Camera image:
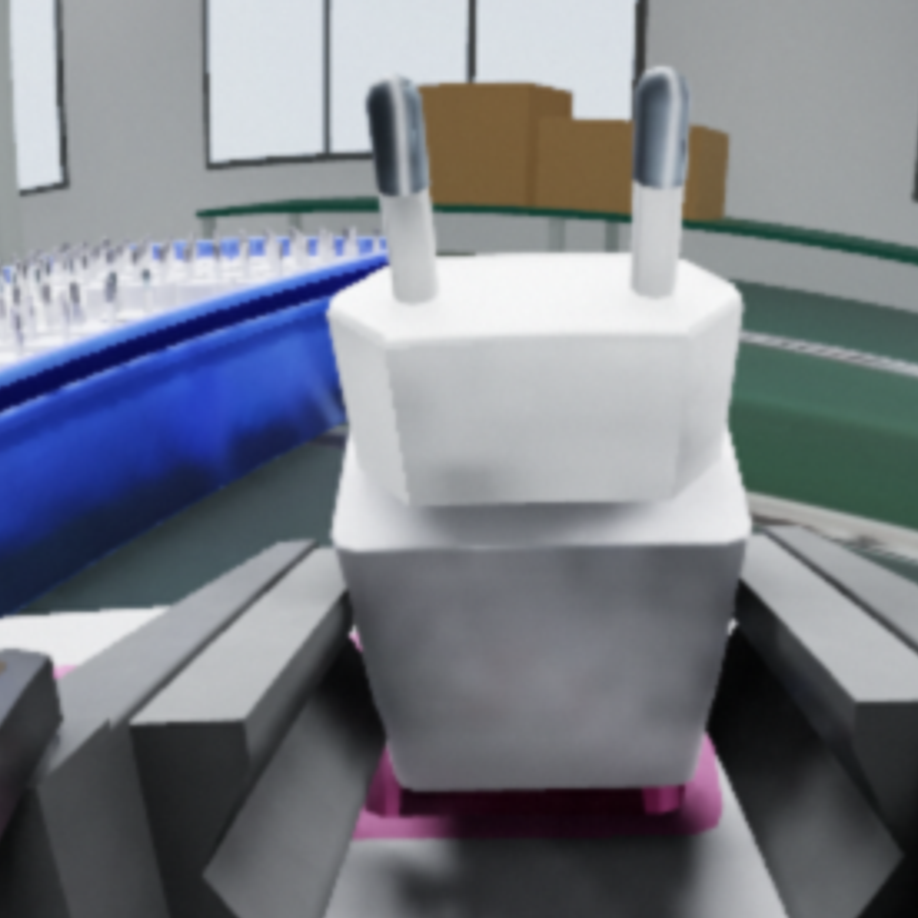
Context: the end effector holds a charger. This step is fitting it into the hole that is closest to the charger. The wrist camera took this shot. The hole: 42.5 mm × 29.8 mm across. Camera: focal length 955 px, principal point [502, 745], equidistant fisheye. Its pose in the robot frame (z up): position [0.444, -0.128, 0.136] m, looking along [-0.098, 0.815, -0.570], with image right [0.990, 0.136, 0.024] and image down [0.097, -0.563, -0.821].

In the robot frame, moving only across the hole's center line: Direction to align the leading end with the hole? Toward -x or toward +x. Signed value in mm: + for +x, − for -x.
-3.4
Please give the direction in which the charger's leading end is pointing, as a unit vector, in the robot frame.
[0.02, 0.39, -0.92]
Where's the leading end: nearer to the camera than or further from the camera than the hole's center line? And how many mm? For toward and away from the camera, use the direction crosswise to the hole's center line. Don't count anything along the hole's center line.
Nearer, 2.9 mm
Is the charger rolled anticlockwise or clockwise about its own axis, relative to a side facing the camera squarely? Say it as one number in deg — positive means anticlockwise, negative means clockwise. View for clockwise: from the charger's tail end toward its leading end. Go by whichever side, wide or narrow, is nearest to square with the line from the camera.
0
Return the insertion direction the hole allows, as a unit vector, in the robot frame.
[0.00, 0.34, -0.94]
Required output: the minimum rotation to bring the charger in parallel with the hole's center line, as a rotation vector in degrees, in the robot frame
[-3, 1, 0]
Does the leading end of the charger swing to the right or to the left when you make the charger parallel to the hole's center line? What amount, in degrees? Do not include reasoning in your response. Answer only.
Left, 1 deg
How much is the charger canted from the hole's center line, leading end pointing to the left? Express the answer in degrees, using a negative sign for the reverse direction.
-1
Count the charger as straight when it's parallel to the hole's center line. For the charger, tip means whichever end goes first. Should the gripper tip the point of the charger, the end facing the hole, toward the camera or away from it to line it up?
Toward the camera
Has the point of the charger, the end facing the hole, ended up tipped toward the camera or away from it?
Away from it
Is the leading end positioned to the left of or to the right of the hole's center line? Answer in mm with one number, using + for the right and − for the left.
3.1
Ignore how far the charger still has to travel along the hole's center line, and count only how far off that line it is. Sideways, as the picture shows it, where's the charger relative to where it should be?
Too far right
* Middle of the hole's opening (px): [521, 721]
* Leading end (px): [544, 707]
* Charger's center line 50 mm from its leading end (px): [537, 388]
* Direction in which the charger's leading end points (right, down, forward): [0.05, 0.54, 0.84]
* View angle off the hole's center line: 37 deg
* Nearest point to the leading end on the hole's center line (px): [521, 690]
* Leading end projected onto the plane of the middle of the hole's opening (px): [543, 739]
